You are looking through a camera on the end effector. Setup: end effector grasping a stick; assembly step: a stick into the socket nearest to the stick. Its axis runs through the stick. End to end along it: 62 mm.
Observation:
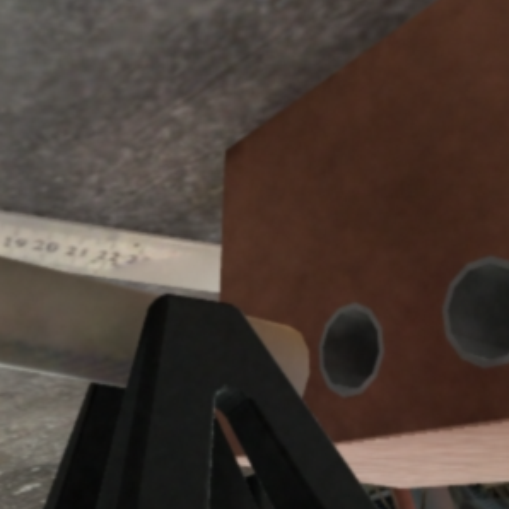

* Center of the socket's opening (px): [349, 349]
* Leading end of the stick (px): [282, 369]
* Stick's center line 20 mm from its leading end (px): [178, 348]
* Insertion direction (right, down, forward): [0.84, 0.34, 0.43]
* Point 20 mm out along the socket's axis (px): [263, 327]
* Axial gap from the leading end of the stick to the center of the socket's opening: 1.8 cm
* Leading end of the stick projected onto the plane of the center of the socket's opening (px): [362, 387]
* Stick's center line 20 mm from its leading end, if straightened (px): [179, 346]
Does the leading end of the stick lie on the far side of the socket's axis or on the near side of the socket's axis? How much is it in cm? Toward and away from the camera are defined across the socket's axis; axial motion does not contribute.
0.5 cm to the near side
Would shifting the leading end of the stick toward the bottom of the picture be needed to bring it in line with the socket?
No
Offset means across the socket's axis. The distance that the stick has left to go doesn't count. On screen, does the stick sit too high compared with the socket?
No
